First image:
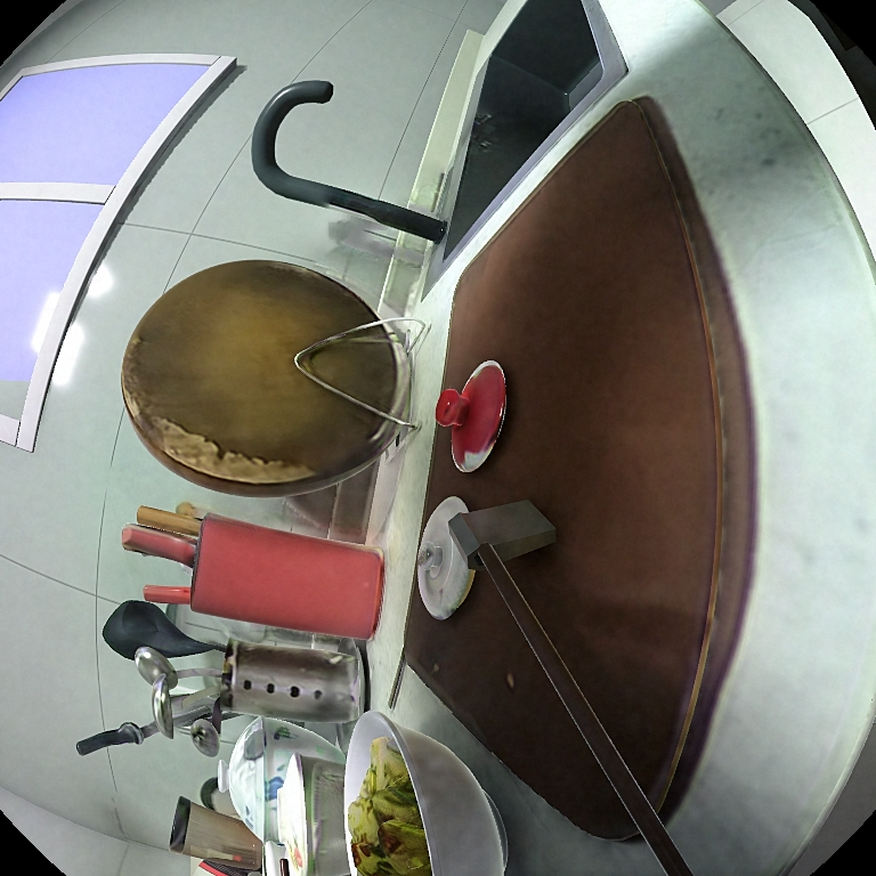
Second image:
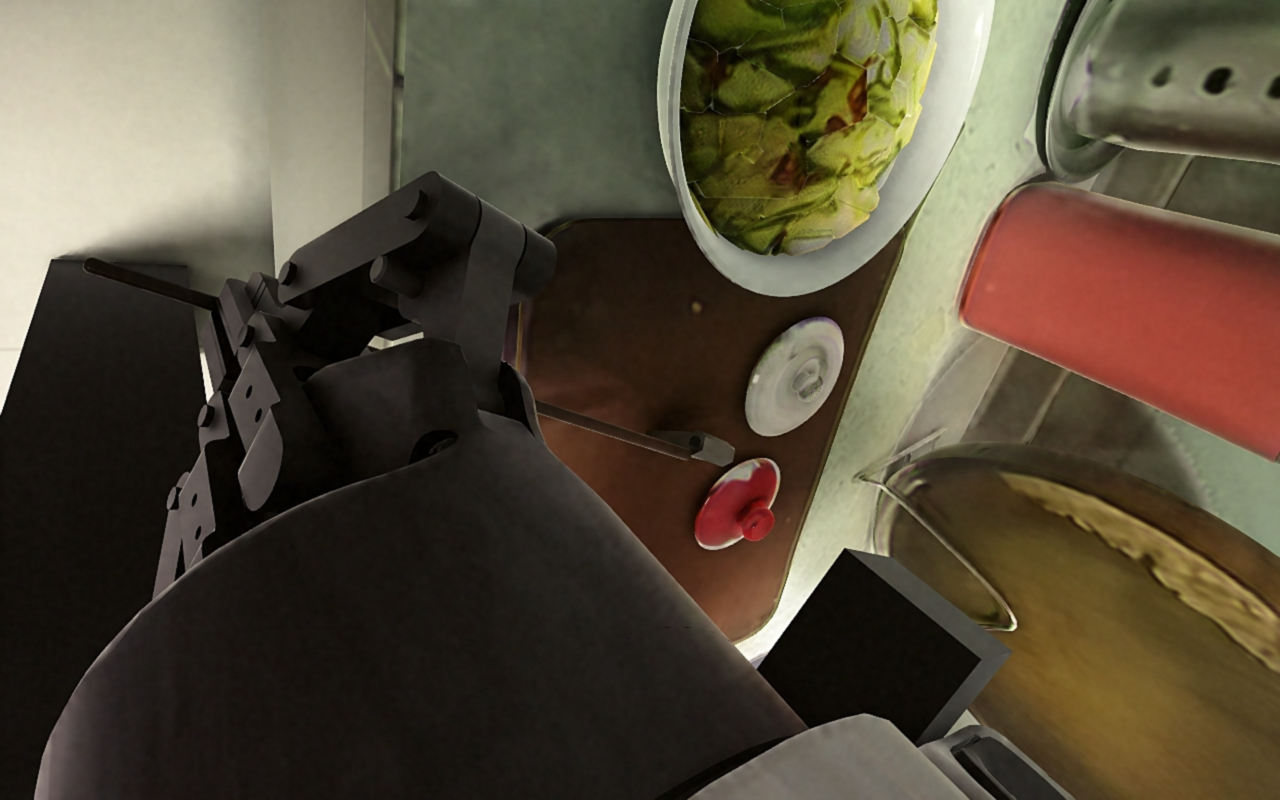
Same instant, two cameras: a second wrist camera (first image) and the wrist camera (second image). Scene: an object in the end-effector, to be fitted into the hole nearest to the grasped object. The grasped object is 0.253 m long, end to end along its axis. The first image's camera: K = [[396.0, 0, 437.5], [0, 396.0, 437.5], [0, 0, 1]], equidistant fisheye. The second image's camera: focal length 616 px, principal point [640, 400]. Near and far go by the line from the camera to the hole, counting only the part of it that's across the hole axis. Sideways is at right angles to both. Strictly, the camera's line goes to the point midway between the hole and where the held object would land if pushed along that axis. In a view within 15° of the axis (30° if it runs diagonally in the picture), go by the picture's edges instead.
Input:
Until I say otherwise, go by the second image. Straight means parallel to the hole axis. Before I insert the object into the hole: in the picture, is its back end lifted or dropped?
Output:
Dropped
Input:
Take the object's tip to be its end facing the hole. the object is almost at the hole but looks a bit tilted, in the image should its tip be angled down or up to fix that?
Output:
its tip should be angled down.
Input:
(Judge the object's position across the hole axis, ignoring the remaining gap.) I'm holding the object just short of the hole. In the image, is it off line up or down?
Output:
down
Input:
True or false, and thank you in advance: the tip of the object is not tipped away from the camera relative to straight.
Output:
False
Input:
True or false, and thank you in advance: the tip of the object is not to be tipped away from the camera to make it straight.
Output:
True
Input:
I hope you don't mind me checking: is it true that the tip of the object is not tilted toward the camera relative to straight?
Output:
Yes
